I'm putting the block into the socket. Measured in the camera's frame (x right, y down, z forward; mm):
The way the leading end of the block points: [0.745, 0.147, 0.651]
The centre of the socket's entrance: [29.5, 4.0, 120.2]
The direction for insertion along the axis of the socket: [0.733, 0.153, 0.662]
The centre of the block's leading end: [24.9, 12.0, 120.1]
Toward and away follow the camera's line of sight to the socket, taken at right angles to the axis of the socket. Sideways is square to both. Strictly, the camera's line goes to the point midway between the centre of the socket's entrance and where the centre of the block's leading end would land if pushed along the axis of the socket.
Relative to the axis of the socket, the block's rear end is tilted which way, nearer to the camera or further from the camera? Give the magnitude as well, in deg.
1° further
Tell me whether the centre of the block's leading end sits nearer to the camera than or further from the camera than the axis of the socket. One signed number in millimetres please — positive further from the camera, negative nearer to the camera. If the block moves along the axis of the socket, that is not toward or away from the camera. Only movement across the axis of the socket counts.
+2.1
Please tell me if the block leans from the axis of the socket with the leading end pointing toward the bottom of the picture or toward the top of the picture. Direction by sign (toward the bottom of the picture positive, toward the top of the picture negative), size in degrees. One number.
0
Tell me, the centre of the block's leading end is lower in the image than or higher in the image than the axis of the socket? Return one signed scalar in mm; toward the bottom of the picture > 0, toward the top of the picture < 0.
+8.8
